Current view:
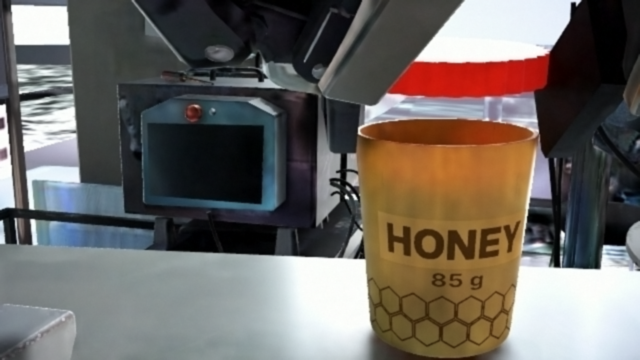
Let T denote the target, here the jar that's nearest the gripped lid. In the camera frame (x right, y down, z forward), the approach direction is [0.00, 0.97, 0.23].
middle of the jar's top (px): [444, 129]
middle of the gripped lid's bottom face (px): [443, 79]
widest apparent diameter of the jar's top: 185 px
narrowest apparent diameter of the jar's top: 28 px
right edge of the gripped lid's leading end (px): [548, 81]
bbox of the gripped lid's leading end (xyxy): [343, 64, 548, 98]
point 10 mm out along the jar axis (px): [446, 89]
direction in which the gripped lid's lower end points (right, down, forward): [0.01, 0.95, 0.31]
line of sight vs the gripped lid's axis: 81°
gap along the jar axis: 12.2 mm
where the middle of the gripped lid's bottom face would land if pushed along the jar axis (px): [442, 127]
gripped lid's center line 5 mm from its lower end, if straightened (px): [444, 59]
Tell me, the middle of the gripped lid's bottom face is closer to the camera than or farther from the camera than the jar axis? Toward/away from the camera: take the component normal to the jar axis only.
farther
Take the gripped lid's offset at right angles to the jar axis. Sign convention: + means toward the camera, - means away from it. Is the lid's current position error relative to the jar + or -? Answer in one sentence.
The error is -.
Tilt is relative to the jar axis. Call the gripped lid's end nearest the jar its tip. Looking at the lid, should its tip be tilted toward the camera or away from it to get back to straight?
toward
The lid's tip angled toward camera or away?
away
